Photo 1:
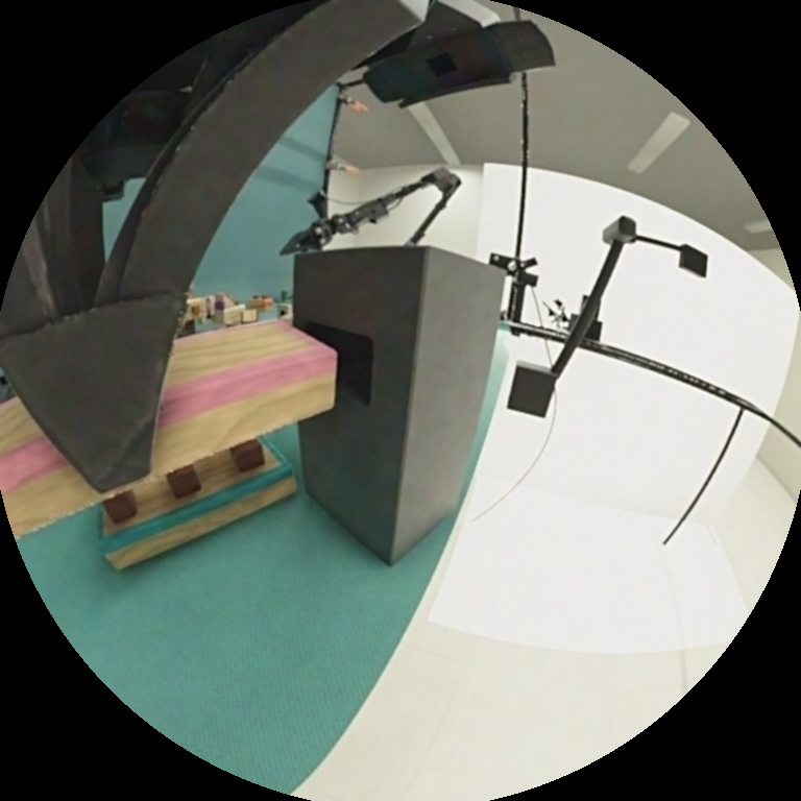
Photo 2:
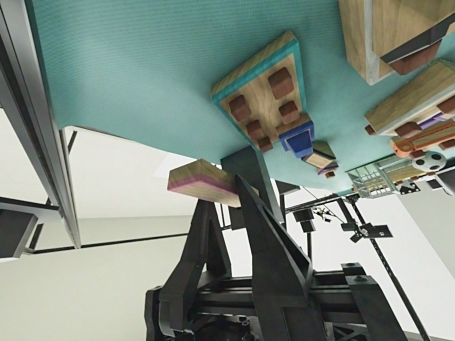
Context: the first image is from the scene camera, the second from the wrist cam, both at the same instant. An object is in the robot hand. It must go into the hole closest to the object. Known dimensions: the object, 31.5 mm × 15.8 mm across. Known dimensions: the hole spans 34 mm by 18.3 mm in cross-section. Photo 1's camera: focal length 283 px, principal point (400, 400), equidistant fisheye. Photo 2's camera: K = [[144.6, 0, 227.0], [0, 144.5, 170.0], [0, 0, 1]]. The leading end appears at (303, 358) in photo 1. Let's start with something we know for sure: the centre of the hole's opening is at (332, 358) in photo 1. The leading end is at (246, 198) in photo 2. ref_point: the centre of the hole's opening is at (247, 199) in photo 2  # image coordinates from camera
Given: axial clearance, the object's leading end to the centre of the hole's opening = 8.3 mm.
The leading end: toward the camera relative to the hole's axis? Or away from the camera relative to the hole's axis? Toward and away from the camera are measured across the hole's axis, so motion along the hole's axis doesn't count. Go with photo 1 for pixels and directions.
Away

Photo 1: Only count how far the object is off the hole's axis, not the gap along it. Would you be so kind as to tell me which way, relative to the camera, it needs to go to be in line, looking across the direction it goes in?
Toward the camera
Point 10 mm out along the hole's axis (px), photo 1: (302, 364)
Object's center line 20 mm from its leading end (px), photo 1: (236, 376)

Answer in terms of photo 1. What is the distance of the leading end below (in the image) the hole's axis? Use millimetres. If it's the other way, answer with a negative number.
-2

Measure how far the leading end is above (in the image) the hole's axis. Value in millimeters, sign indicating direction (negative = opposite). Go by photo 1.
2

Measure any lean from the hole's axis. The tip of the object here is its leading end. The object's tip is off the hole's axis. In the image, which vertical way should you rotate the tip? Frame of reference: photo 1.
Down

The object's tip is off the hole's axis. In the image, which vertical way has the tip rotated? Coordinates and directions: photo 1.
Up

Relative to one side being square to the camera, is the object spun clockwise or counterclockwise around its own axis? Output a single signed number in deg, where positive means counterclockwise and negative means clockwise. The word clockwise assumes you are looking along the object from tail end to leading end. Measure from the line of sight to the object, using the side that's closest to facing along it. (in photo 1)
-27
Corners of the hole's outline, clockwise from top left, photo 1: (302, 319), (374, 338), (370, 407), (303, 372)

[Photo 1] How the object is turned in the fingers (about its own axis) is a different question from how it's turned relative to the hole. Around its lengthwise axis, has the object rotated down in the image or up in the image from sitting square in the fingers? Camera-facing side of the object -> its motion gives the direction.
Down
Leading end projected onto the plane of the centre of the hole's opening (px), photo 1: (328, 353)
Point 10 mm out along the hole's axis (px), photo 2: (244, 198)
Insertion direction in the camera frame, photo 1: [0.66, -0.26, 0.71]

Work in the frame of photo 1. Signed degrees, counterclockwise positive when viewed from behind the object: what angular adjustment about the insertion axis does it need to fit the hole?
+7

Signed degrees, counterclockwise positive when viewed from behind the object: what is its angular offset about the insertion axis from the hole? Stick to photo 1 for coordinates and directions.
-7
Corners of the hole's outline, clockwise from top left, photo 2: (234, 196), (258, 188), (262, 203), (237, 210)
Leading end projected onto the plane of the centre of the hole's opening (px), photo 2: (249, 199)
